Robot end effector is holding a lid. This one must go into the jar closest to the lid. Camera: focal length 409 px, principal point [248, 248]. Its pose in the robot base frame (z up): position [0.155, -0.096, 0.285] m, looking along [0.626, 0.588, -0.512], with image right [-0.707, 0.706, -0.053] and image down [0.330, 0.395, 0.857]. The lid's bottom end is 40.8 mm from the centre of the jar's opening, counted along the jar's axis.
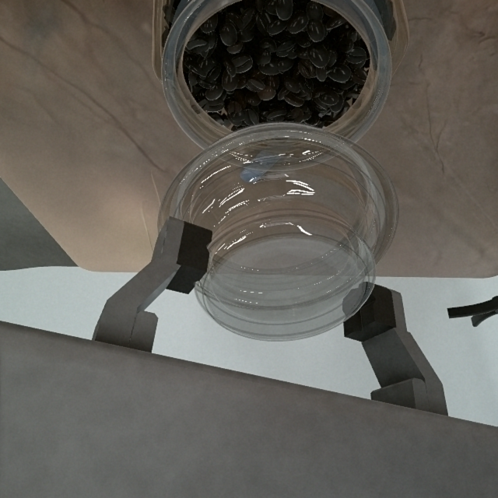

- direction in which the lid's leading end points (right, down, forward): [-0.04, -0.69, 0.72]
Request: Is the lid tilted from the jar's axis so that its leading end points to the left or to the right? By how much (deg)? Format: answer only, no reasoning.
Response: left, 5.7°
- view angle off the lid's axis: 38.6°
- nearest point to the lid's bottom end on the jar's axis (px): [271, 170]
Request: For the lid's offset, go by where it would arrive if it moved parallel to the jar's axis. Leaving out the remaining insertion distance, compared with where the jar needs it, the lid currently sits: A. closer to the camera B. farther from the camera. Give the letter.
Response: B
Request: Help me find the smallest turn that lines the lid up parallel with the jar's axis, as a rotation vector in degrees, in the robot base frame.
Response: [-7, 15, 0]
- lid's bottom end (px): [274, 208]
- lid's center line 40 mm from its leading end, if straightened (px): [272, 294]
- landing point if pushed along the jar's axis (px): [276, 139]
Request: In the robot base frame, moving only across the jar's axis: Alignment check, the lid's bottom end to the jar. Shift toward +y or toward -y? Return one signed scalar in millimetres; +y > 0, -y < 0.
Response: -18.4
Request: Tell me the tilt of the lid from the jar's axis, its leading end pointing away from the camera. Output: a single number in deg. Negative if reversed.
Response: 15.3
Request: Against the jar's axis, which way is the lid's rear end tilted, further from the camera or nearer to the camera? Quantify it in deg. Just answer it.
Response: nearer, 15.3°
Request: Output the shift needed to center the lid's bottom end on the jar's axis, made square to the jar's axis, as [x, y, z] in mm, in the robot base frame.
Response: [-15.2, -18.4, 0.0]
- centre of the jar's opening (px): [273, 98]
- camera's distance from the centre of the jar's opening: 18.6 cm
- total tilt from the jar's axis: 16.3°
